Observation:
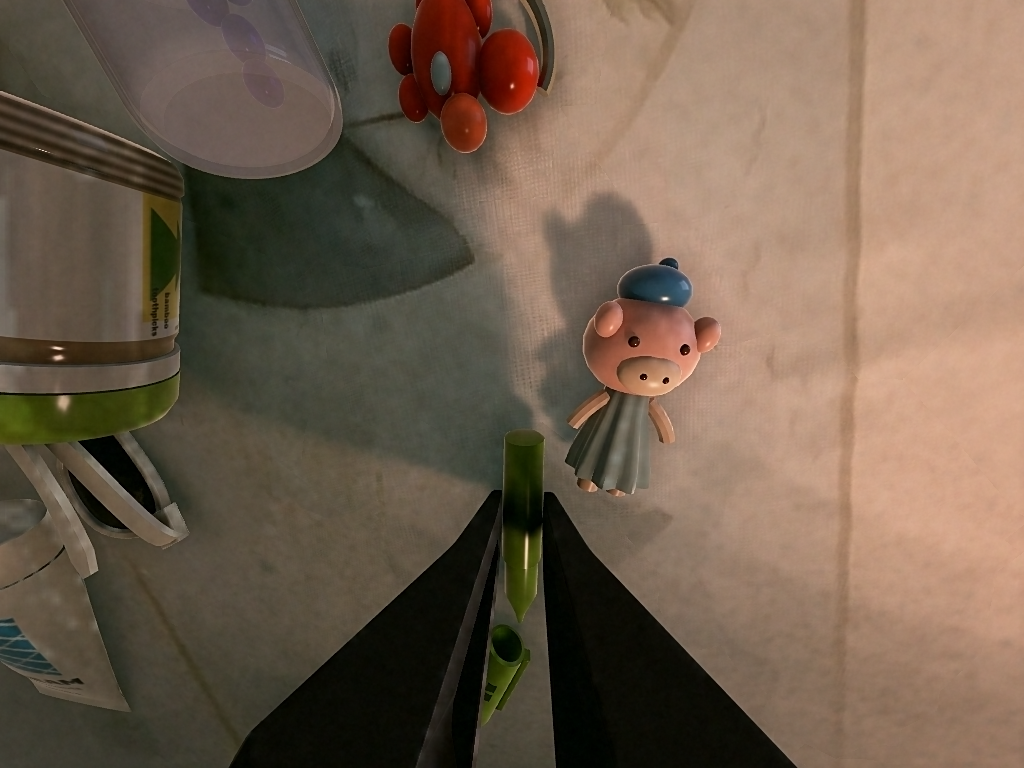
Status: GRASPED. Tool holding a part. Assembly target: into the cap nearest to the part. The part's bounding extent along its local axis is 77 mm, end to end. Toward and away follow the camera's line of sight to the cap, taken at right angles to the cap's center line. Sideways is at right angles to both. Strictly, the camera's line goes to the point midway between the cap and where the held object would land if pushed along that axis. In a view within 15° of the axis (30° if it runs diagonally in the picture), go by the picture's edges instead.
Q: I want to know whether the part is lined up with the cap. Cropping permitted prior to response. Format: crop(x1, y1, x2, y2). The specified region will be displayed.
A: crop(460, 540, 590, 670)
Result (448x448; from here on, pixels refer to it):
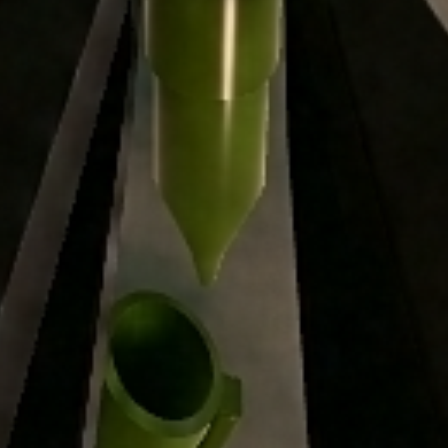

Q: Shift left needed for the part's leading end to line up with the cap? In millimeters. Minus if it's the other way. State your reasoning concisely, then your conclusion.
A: Leading end at (206, 280), cap at (162, 358)
Gap along the axis ≈ 12.5 mm
Pushed straight in, it lands at (164, 359)
Its miss has a component of 2.1 px right
Scale that way ≈ 9.65 px/mm
Offset = 2.1 / 9.65 = 0.2 mm
Final answer: +0.2

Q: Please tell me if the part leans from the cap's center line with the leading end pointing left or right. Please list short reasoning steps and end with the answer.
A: Leading end at (206, 280)
30 mm back along its center line: (212, 54)
If it were straight, that would be at (317, 75)
The difference has a component of 102.1 px left
At about 10.17 px/mm, that's 102.1 / 10.17 = 10.0 mm
Its tail end leans asin(10.0 / 30) = 19° that way, so its leading end points right
Final answer: Right
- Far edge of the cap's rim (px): (185, 315)
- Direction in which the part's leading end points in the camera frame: [-0.01, 0.97, 0.24]
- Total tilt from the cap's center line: 22°
